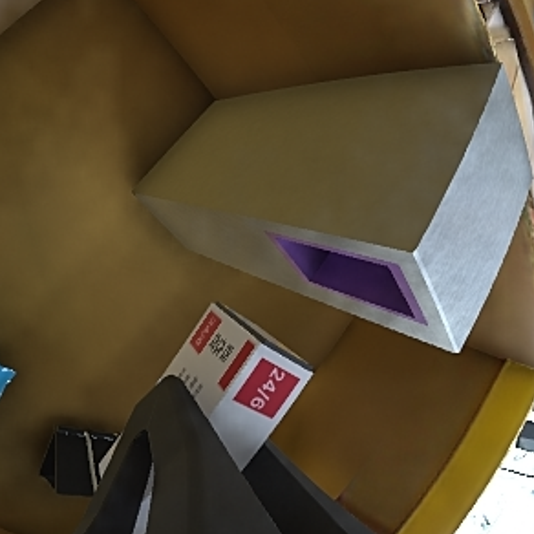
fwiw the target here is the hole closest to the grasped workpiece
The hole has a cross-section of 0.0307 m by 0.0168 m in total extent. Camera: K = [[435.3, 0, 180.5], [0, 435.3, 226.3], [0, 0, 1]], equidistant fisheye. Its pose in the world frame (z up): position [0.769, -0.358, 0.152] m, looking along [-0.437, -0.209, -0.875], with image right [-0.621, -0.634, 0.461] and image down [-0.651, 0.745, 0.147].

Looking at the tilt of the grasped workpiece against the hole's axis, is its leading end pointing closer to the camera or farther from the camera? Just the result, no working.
closer

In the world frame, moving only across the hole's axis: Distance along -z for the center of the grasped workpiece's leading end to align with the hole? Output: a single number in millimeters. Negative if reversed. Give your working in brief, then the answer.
Move right ≈ 7.0 mm, along [-0.70, 0.00, 0.72]
Move farther from the camera ≈ -10.4 mm, along [-0.72, 0.00, -0.70]
z: 7.0 × 0.72 + -10.4 × -0.7 = 12.3 mm
=> -12.3

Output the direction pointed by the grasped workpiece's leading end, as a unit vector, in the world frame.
[0.18, -0.98, 0.08]

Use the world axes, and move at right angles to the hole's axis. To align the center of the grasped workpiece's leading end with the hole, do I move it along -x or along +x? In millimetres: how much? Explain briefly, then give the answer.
Move right ≈ 7.0 mm, along [-0.70, 0.00, 0.72]
Move farther from the camera ≈ -10.4 mm, along [-0.72, 0.00, -0.70]
x: 7.0 × -0.7 + -10.4 × -0.72 = 2.6 mm
=> 2.6 mm +x

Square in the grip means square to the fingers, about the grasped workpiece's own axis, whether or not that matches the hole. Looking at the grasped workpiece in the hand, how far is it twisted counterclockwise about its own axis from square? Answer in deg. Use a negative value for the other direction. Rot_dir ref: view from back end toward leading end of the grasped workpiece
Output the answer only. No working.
1

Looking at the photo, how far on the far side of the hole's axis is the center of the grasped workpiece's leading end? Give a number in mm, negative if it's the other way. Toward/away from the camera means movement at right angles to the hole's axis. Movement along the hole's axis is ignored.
10.4

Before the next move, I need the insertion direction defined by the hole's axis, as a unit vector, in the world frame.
[0.00, -1.00, 0.00]

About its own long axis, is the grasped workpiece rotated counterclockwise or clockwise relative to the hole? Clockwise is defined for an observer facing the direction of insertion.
counterclockwise

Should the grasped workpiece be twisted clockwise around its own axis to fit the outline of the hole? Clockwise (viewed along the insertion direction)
yes

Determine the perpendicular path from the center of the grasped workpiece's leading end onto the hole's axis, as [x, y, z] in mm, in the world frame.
[2.6, 0.0, 12.3]

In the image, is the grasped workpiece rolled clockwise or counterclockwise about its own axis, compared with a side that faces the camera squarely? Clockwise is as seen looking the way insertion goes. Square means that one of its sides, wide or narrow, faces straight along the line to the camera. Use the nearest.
clockwise

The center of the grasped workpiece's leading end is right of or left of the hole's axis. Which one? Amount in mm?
7.0 mm left

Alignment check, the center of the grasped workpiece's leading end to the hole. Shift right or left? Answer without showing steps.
right

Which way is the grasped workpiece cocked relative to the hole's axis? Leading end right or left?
left

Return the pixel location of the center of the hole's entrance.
(342, 275)

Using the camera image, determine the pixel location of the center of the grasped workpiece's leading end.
(260, 331)

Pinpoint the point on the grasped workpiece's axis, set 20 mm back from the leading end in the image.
(209, 405)

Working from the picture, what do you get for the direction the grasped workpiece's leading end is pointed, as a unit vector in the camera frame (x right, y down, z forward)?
[0.55, -0.83, 0.05]

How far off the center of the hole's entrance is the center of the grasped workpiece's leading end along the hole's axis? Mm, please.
17.4 mm

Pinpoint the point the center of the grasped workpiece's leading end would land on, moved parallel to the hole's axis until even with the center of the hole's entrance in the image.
(306, 269)

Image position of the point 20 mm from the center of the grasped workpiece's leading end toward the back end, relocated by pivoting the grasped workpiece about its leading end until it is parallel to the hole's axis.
(202, 403)

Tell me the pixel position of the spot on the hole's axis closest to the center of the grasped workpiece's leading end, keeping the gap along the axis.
(292, 345)

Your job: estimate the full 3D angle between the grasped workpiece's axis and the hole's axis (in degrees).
11
